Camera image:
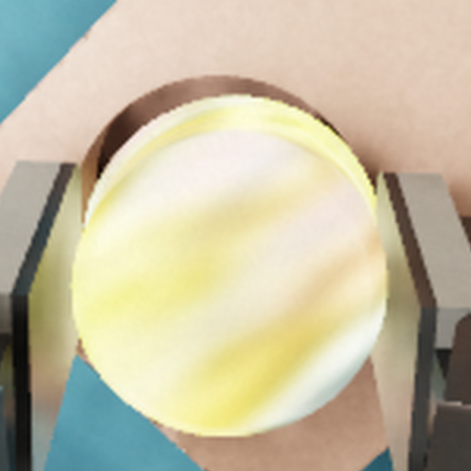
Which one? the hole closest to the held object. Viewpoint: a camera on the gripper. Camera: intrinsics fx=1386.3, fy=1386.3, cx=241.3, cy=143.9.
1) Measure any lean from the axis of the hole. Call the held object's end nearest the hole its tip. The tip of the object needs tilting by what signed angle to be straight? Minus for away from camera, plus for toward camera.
+9°
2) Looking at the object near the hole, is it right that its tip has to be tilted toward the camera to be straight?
Yes
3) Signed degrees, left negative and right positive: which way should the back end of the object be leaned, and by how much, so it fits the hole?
-3°
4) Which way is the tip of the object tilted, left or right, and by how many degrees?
Left, 3 degrees
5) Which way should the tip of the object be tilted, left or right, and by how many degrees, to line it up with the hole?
Right, 3 degrees
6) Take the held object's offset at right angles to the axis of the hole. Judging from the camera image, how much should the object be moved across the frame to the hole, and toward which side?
2 mm toward the left
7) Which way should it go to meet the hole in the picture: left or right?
Left
